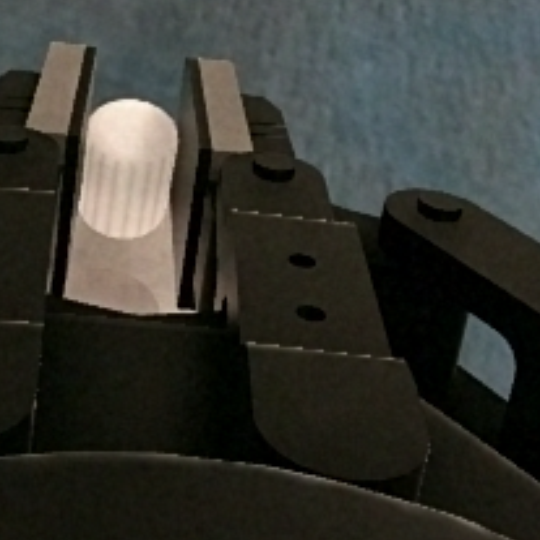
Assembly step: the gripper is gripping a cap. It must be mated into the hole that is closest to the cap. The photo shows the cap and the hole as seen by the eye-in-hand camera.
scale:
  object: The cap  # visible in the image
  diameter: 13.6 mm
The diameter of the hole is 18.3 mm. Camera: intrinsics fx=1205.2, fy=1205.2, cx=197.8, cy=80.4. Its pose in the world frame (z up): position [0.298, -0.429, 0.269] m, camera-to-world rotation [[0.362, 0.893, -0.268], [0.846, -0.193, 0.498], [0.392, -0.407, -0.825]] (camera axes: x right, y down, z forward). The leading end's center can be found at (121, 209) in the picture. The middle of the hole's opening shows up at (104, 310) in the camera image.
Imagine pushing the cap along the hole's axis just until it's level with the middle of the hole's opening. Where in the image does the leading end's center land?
(106, 292)
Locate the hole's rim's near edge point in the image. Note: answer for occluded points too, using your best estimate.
(96, 354)
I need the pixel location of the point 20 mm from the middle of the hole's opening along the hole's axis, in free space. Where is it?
(120, 221)
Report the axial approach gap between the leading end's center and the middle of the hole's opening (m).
0.0190
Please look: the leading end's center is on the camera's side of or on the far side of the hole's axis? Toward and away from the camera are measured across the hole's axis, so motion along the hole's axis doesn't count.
far side
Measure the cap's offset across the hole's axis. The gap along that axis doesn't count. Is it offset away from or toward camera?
Away
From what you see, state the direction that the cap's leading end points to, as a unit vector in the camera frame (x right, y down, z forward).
[-0.14, 0.72, 0.68]
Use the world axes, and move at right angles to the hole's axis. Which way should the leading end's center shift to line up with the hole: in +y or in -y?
-y
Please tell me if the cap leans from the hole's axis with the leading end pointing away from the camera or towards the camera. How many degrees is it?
6° away
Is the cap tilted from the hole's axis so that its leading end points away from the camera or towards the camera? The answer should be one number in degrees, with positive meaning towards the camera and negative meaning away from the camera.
-6
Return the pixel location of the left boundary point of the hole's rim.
(47, 300)
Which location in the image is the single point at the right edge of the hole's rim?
(160, 319)
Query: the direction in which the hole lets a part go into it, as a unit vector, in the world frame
[0.49, 0.00, -0.87]
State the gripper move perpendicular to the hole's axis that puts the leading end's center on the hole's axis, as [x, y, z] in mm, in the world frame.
[2.8, -2.0, 1.6]
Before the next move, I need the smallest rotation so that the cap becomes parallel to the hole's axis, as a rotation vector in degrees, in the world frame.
[-4, -5, -2]
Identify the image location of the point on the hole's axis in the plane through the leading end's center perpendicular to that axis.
(119, 226)
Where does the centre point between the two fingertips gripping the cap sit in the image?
(133, 131)
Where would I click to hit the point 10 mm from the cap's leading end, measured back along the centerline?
(127, 165)
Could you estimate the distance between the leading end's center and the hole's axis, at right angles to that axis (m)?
0.0038
